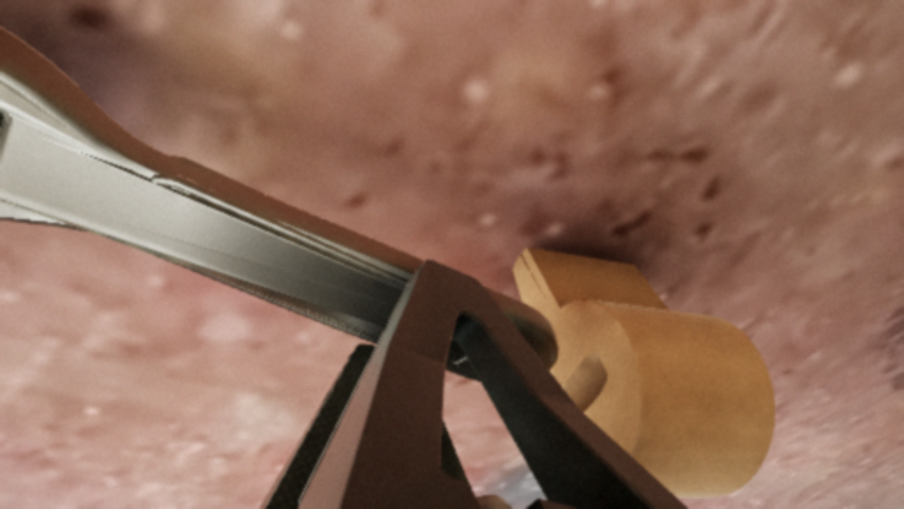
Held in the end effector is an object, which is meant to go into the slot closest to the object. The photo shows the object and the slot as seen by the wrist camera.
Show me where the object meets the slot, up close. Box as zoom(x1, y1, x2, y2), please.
zoom(230, 39, 700, 509)
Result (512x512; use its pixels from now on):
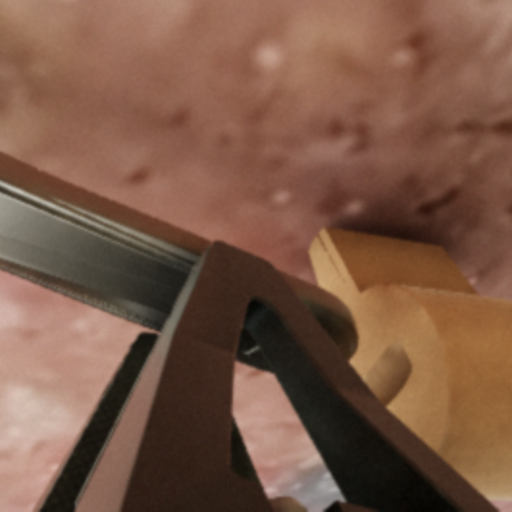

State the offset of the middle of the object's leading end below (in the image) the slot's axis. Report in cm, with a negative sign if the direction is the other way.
-0.73

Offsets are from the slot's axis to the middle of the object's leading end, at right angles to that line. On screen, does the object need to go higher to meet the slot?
No

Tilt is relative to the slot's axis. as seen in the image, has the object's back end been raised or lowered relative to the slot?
it's been raised.

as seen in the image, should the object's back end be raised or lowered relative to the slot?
it should be lowered.

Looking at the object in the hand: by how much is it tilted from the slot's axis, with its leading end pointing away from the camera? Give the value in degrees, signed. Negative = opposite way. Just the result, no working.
+3

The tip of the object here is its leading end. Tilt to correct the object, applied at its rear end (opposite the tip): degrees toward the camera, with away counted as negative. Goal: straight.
-3°

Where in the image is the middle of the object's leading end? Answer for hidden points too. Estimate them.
x=347, y=353

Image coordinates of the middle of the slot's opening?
x=376, y=389

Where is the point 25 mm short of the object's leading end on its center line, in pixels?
x=253, y=314

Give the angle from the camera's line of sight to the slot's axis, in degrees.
54

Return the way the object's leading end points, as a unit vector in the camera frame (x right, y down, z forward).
[0.83, 0.38, 0.42]

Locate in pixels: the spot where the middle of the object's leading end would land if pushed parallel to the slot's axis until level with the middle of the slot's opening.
x=381, y=355
